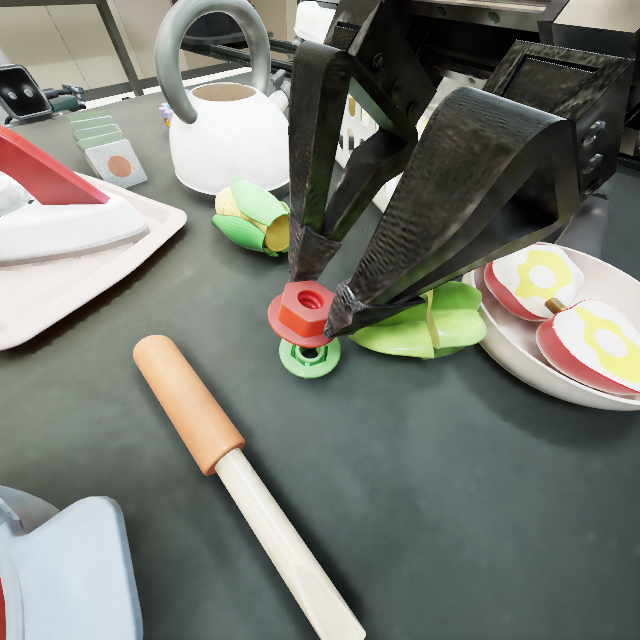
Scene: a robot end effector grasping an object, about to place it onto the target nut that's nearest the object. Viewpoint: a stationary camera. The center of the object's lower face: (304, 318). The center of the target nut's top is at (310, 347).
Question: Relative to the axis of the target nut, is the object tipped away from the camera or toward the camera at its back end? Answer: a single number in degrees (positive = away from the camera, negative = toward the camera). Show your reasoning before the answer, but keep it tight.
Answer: Lower end at (304, 318)
10 mm back along its center line: (309, 304)
If it were straight, that would be at (304, 305)
The difference has a component of 2.5 px away from the camera
At about 1.77 px/mm, that's 2.5 / 1.77 = 1.4 mm
Its back end leans asin(1.4 / 10) = 8° that way, so its lower end points toward the camera
So: 8
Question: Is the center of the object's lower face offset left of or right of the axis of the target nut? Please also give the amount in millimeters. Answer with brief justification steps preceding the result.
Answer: Lower end at (304, 318), target nut at (310, 347)
Gap along the axis ≈ 26.3 mm
Pushed straight on, it lands at (304, 345)
Its miss has a component of 5.7 px left
Scale that way ≈ 1.79 px/mm
Offset = 5.7 / 1.79 = 3.2 mm
So: left, 3.2 mm
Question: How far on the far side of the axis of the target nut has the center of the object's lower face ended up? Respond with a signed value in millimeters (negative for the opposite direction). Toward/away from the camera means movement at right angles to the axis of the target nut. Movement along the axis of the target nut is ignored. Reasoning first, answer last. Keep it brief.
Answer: Lower end at (304, 318), target nut at (310, 347)
Gap along the axis ≈ 26.3 mm
Pushed straight on, it lands at (304, 345)
Its miss has a component of 1.8 px away from the camera
Scale that way ≈ 1.58 px/mm
Offset = 1.8 / 1.58 = 1.1 mm
So: 1.1
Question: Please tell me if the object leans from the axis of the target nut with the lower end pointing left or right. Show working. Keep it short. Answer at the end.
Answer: Lower end at (304, 318)
10 mm back along its center line: (309, 304)
If it were straight, that would be at (304, 305)
The difference has a component of 5.3 px right
At about 2.26 px/mm, that's 5.3 / 2.26 = 2.3 mm
Its back end leans asin(2.3 / 10) = 13° that way, so its lower end points left
So: left
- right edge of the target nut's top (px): (341, 347)
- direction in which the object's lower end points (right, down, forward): [-0.28, 0.66, 0.70]
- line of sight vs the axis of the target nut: 28 degrees
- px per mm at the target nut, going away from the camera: 1.6
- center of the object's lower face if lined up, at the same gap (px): (311, 321)
